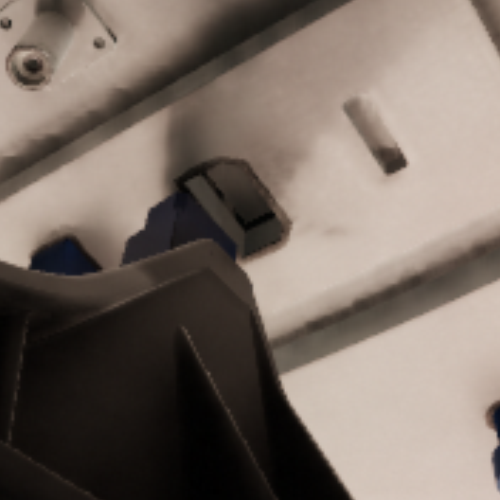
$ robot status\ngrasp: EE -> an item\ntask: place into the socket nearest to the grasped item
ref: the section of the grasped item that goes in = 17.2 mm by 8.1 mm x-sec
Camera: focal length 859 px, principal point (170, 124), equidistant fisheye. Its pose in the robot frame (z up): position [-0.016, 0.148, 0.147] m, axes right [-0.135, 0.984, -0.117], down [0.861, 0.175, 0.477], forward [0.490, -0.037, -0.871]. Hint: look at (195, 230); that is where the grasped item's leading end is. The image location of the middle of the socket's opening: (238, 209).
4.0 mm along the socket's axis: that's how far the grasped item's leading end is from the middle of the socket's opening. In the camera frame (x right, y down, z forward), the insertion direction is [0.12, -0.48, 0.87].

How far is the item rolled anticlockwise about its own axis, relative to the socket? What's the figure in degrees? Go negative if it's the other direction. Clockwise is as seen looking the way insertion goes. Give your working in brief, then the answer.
Across its leading end, its midline runs from (165, 198) to (225, 260)
Matched to the socket, that would run from (168, 196) to (221, 262)
So it's rolled about 5° anticlockwise
Answer: 5

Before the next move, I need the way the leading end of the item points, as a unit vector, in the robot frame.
[-0.01, -0.01, -1.00]

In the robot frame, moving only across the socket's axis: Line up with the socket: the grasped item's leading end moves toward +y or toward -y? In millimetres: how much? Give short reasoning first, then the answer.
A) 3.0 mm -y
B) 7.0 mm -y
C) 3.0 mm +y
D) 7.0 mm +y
Move to the right ≈ 7.2 mm, along [-0.06, 1.00, 0.00]
Move away from the viewer ≈ -3.0 mm, along [1.00, 0.06, 0.00]
y: 7.2 × 1.0 + -3.0 × 0.06 = 7.0 mm
Answer: D

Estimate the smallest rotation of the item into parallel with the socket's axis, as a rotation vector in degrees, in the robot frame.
[0, 0, 0]

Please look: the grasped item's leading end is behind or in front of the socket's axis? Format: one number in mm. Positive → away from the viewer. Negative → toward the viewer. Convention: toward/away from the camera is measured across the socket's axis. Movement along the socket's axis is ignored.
3.0

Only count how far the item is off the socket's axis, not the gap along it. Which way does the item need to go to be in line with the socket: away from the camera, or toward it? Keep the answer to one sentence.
It needs to go toward the camera.

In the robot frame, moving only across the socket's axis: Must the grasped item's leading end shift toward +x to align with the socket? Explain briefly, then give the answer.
Move to the right ≈ 7.2 mm, along [-0.06, 1.00, 0.00]
Move away from the viewer ≈ -3.0 mm, along [1.00, 0.06, 0.00]
x: 7.2 × -0.06 + -3.0 × 1.0 = -3.4 mm
Answer: No

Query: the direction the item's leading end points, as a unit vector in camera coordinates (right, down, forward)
[0.11, -0.48, 0.87]

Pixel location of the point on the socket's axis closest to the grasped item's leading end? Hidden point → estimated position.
(237, 222)

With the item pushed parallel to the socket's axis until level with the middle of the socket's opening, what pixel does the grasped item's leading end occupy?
(197, 218)
